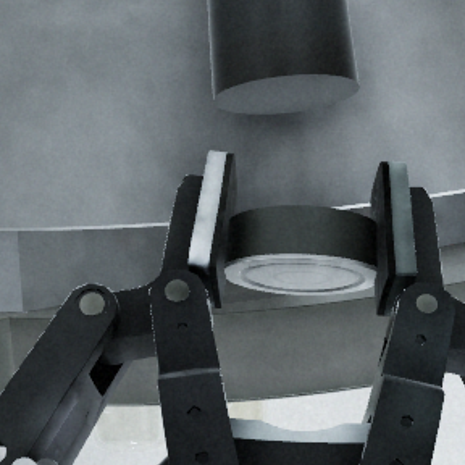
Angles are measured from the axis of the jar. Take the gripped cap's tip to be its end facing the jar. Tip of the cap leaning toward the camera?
No
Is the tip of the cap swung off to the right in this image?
Yes.
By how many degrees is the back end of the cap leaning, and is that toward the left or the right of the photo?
8°, toward the left.
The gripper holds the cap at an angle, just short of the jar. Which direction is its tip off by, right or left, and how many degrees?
Right, 8 degrees
